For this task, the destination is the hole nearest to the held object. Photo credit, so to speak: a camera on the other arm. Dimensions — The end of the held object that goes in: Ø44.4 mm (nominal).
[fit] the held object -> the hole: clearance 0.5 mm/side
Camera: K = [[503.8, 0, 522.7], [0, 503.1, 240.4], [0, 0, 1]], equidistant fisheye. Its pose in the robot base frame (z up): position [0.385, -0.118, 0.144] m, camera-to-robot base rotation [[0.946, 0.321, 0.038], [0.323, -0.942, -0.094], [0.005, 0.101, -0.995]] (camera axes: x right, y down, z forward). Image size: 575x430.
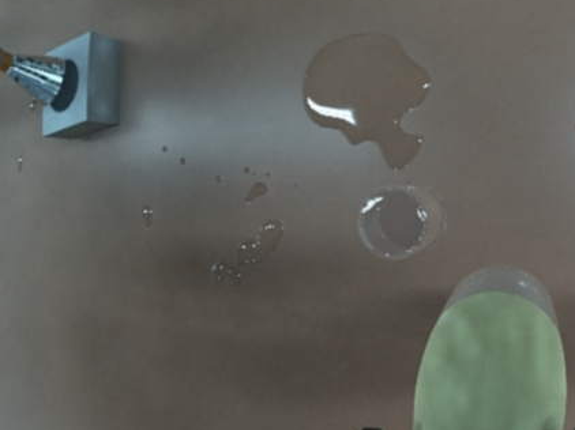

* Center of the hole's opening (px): [63, 85]
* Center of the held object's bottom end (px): [51, 81]
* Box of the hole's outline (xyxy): [48, 59, 78, 112]
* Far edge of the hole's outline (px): [50, 83]
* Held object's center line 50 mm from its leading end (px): [8, 63]
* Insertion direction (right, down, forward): [-0.01, -0.10, 0.99]
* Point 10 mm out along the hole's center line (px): [55, 84]
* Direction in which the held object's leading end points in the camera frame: [0.12, 0.09, 0.99]
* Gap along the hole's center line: 6.2 mm
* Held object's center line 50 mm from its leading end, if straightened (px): [9, 73]
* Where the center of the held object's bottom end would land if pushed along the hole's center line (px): [56, 82]
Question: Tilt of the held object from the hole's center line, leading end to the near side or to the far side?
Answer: Near side
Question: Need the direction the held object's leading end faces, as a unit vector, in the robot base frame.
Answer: [0.17, -0.14, -0.97]
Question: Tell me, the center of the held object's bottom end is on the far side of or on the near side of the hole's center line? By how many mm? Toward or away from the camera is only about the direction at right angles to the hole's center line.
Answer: Can't tell exactly from this view: somewhere between 8.0 mm to the far side and 18.0 mm to the far side. I'd look again from closer, or from another side.
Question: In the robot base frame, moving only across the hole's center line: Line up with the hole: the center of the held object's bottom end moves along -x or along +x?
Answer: +x
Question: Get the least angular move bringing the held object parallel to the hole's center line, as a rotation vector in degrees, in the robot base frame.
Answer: [8, 10, 0]
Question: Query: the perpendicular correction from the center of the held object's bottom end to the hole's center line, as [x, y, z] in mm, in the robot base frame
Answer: [11.8, -1.1, 0.0]
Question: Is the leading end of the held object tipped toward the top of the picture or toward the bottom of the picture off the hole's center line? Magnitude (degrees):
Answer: Down, 8.7°
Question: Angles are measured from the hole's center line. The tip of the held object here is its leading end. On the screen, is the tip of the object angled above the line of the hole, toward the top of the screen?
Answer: No
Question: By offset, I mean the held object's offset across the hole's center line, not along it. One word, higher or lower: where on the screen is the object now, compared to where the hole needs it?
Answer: higher
